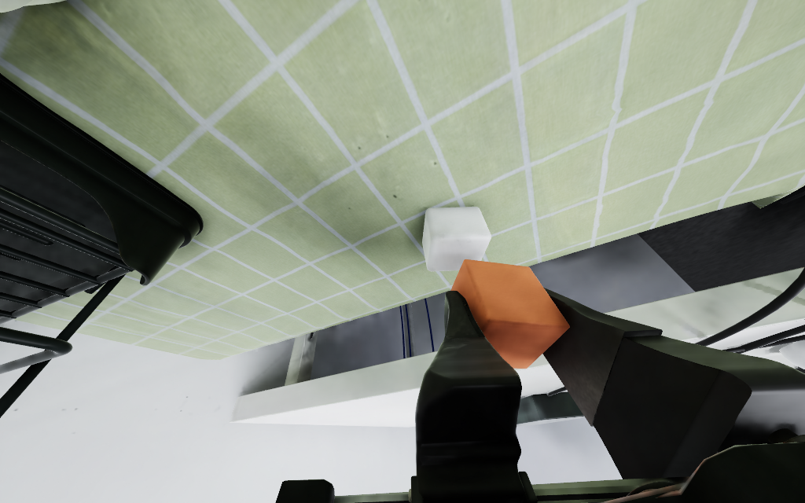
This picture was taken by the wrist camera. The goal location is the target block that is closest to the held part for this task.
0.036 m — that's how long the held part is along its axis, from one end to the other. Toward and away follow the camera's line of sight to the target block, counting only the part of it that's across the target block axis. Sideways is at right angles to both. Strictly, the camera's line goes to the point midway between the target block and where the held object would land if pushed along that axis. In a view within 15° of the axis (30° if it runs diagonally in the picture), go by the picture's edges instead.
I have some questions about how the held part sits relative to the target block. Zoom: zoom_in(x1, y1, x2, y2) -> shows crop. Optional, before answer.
zoom_in(360, 220, 550, 410)
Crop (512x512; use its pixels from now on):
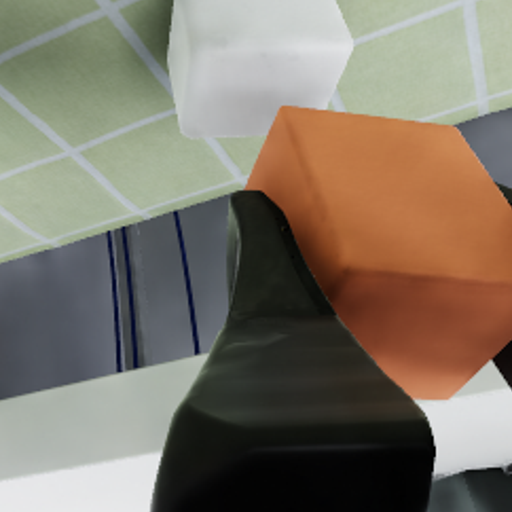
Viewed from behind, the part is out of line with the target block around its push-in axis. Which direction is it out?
Clockwise
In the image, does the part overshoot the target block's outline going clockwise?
Yes.
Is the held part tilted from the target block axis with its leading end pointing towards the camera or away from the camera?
away
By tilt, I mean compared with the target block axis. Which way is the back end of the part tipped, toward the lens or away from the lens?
Toward the lens
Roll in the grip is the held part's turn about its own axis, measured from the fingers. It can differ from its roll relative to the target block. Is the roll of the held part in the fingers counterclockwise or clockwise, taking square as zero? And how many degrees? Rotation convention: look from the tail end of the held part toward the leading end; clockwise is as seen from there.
12° clockwise
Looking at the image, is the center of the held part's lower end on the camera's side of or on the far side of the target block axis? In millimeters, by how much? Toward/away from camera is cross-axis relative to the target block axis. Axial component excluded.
5.0 mm to the far side
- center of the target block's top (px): (263, 99)
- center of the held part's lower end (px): (333, 178)
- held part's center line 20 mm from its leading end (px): (368, 261)
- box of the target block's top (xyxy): [182, 47, 357, 143]
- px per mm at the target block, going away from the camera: 2.7
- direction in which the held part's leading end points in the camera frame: [-0.03, -0.62, 0.79]
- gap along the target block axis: 20.1 mm
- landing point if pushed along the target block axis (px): (306, 100)
